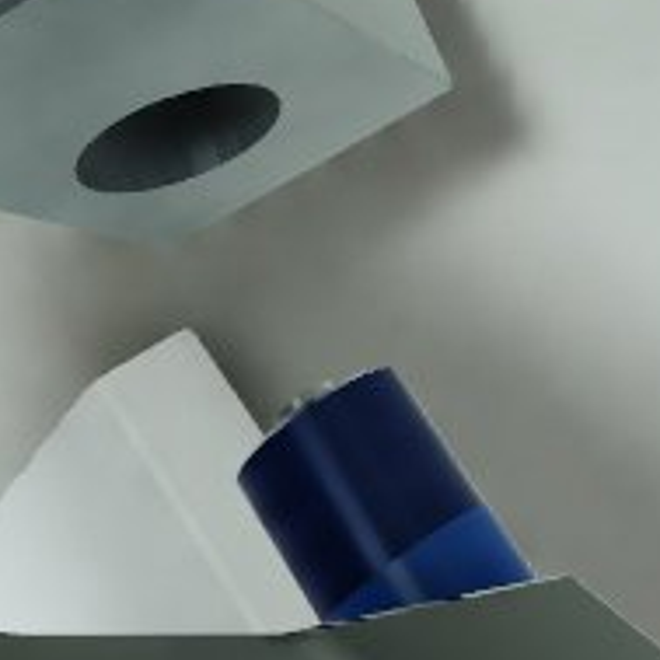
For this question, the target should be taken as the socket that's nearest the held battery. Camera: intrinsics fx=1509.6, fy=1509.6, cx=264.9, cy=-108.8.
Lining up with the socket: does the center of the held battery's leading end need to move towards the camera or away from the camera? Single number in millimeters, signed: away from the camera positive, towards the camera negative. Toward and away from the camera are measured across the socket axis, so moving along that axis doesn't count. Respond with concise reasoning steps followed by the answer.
Leading end at (302, 402), socket at (179, 140)
Gap along the axis ≈ 23.1 mm
Pushed straight in, it lands at (203, 130)
Its miss has a component of 1.0 px towards the camera
Scale that way ≈ 4.72 px/mm
Offset = 1.0 / 4.72 = 0.2 mm
=> 0.2
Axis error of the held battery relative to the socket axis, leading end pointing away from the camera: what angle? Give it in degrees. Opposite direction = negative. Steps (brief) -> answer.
If it were straight, the held battery would be seen about 78° from end-on
It's seen about 78° from end-on
Its back end leans 78 - 78 = 0°
=> 0
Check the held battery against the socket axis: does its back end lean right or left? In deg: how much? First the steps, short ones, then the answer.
Leading end at (302, 402)
10 mm back along its center line: (379, 523)
If it were straight, that would be at (351, 538)
The difference has a component of 31.3 px right
At about 14.13 px/mm, that's 31.3 / 14.13 = 2.2 mm
Its back end leans asin(2.2 / 10) = 13° that way, so its leading end points left
=> right, 13 degrees
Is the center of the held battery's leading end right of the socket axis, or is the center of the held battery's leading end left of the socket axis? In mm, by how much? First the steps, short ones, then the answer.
Leading end at (302, 402), socket at (179, 140)
Gap along the axis ≈ 23.1 mm
Pushed straight in, it lands at (203, 130)
Its miss has a component of 25.5 px right
Scale that way ≈ 12.27 px/mm
Offset = 25.5 / 12.27 = 2.1 mm
=> right, 2.1 mm
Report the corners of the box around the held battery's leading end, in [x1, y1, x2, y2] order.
[234, 353, 368, 451]
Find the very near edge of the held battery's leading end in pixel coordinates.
(296, 384)
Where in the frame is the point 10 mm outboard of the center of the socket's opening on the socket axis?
(219, 252)
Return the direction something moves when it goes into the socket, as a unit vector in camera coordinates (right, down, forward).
[-0.34, -0.80, 0.50]
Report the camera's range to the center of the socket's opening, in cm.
12.6 cm
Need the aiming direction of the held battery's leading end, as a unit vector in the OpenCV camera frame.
[-0.54, -0.70, 0.47]
